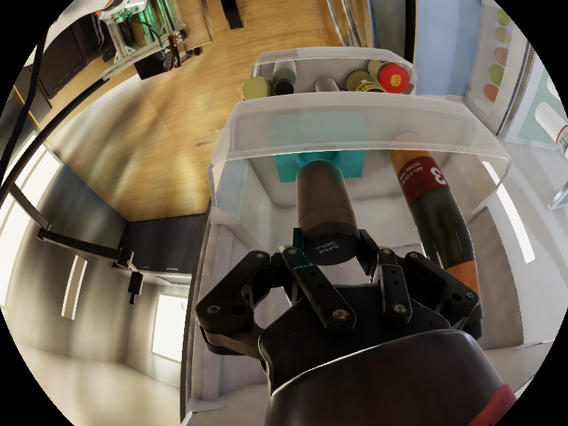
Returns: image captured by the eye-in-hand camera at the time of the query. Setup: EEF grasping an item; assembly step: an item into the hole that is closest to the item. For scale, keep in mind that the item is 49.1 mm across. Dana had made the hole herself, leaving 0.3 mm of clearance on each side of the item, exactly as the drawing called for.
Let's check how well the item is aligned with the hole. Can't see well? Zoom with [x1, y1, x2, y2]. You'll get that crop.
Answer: [230, 120, 420, 310]
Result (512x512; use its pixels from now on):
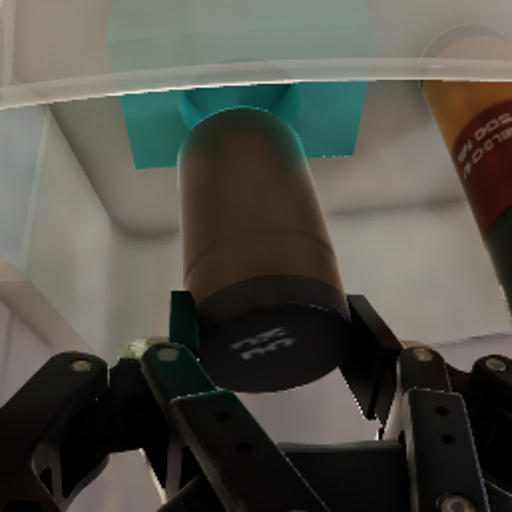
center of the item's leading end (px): (239, 153)
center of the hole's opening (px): (241, 106)
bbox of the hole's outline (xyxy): [180, 58, 301, 148]
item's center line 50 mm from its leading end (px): (255, 247)
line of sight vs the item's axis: 38 deg
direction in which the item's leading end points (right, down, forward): [0.01, -0.74, 0.68]
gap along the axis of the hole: 20.1 mm
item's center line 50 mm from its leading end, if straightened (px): (251, 261)
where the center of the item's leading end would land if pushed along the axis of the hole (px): (234, 119)
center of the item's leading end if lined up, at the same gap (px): (246, 141)

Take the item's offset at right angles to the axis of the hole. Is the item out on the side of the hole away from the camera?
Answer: Yes

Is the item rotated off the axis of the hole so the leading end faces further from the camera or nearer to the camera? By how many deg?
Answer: further, 9 deg

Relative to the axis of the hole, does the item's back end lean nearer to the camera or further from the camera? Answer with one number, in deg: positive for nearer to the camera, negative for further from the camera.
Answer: +9

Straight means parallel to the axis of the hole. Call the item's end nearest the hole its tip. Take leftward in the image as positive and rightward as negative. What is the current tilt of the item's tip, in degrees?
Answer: 2°
